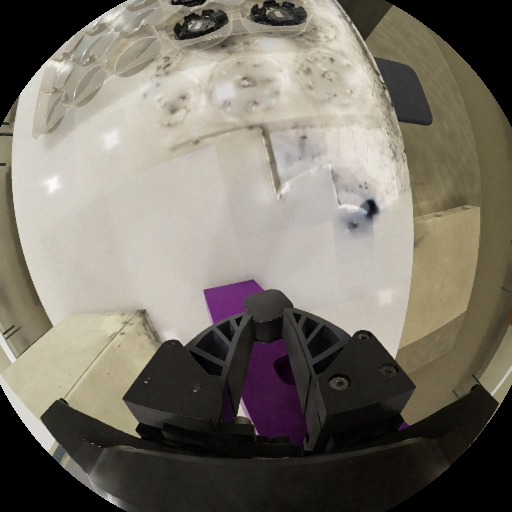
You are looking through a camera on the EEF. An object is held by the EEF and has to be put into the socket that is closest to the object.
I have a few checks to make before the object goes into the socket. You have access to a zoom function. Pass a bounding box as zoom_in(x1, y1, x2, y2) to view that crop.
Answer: zoom_in(170, 260, 330, 420)
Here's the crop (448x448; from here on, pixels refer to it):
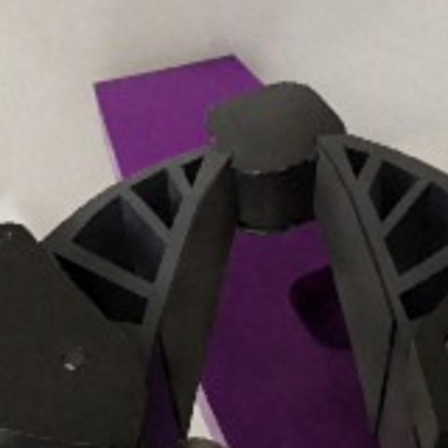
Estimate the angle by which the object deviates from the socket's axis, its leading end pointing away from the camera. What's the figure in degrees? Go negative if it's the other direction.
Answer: 9
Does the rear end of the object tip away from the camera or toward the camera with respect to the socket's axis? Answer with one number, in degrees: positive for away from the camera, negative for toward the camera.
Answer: -9
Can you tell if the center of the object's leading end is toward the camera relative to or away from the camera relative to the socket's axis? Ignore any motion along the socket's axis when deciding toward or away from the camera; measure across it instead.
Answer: Away
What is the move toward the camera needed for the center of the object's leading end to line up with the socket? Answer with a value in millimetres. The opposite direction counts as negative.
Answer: 12.5
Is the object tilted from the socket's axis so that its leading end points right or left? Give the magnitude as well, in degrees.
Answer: Left, 1°
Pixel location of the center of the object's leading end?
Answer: (276, 189)
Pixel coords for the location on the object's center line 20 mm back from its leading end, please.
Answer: (274, 126)
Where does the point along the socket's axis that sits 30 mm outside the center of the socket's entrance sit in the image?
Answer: (358, 210)
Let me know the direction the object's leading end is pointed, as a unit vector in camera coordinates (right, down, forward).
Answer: [0.07, 0.90, 0.44]
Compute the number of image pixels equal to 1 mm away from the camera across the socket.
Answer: 3.0
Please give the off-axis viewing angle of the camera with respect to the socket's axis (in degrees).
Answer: 41°
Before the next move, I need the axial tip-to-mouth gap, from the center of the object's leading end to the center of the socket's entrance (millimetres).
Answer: 26.5 mm
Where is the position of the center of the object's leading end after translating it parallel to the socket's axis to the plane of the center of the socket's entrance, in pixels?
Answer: (280, 265)
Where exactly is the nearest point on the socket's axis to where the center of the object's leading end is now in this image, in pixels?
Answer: (357, 222)
